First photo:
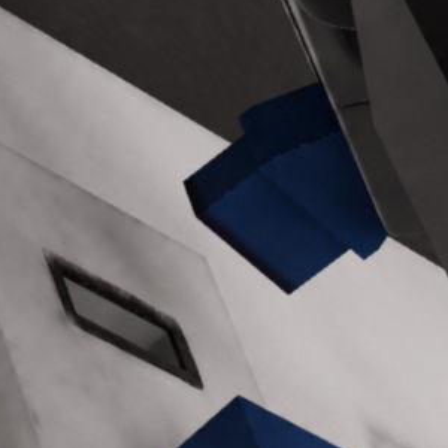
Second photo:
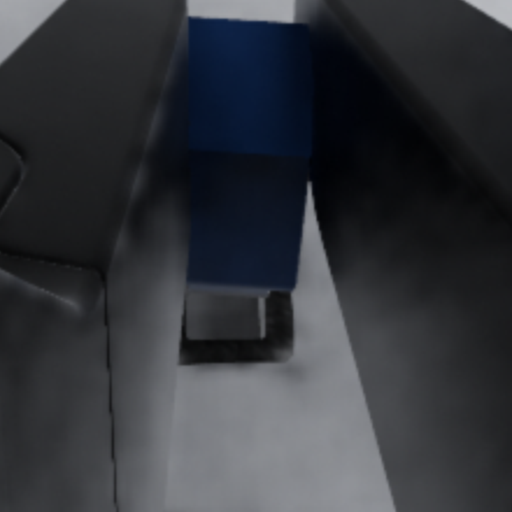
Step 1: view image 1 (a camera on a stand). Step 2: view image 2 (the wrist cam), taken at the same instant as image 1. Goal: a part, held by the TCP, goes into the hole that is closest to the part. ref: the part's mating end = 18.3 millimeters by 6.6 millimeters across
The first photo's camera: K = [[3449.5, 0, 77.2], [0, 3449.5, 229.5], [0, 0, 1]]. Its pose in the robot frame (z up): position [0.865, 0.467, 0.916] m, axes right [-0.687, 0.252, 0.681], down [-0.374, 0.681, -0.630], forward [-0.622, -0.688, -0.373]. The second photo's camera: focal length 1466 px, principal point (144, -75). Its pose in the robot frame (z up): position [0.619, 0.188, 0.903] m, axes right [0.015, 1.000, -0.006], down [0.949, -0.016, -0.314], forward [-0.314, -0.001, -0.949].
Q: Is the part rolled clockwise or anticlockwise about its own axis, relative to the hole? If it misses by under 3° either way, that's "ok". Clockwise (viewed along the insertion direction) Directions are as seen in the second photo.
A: Clockwise
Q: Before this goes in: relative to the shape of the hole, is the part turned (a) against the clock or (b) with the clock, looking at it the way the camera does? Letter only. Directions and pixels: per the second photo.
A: b
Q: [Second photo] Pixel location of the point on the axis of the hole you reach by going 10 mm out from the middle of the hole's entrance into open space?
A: (228, 221)
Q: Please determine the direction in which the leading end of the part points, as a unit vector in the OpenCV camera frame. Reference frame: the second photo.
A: [0.02, 0.43, 0.90]
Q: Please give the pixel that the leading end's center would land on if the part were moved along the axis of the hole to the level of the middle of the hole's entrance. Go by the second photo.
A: (223, 212)
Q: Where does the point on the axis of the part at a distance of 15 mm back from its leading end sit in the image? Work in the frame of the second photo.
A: (240, 134)
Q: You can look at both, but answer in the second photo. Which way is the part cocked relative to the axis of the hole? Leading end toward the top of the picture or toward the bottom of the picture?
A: Down
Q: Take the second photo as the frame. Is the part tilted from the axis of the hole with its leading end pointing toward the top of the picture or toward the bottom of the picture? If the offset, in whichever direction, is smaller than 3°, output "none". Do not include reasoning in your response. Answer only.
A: Down
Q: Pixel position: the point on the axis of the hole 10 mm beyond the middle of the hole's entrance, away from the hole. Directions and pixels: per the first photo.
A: (183, 268)
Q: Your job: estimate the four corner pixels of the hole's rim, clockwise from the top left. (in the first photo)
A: (59, 268), (171, 327), (188, 372), (76, 314)
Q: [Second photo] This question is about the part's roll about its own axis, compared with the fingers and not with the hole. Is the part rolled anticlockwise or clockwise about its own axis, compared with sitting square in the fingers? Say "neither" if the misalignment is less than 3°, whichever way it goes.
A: Clockwise
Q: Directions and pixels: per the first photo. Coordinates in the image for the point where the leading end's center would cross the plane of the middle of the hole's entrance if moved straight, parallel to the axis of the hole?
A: (137, 328)
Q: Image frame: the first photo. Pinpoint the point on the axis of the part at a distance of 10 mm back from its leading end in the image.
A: (302, 188)
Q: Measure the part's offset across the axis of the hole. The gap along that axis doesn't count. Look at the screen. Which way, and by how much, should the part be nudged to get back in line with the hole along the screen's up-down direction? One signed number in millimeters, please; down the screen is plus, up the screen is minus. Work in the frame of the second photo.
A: +2 mm
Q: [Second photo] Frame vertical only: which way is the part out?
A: Toward the top
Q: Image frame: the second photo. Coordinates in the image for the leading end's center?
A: (232, 186)
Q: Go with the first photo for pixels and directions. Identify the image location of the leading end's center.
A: (236, 239)
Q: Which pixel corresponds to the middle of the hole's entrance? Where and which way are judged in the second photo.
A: (223, 234)
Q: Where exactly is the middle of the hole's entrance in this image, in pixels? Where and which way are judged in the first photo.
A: (124, 320)
